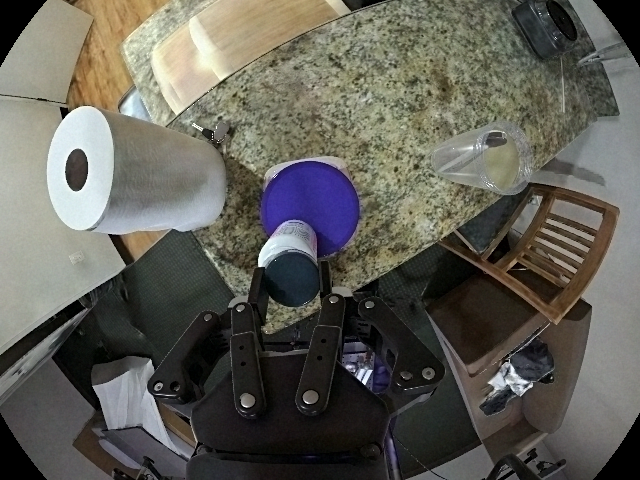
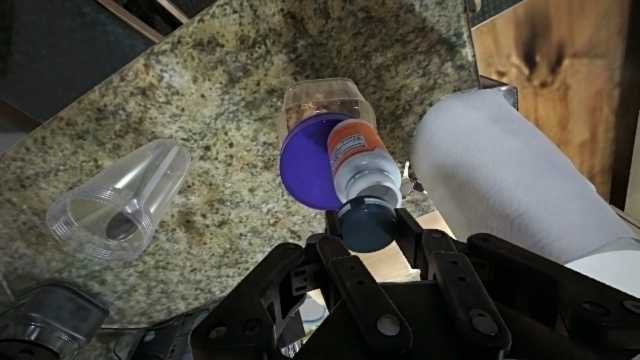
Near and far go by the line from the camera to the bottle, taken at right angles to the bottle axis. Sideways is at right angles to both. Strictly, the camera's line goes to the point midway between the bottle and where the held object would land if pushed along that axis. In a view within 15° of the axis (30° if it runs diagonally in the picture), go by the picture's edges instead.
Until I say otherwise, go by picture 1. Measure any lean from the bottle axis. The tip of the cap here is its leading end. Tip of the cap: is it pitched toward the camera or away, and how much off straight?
Away, 3°
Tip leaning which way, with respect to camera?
Away from the camera.
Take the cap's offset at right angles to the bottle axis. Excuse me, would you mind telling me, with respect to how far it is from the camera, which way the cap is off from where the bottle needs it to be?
Too near the camera
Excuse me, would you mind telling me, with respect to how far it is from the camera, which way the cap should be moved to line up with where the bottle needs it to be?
Farther from the camera
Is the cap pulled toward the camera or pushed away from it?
pulled
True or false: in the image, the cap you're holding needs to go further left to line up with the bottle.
True
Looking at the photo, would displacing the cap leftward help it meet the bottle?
Yes
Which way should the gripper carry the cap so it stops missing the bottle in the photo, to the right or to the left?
It should carry it to the left.
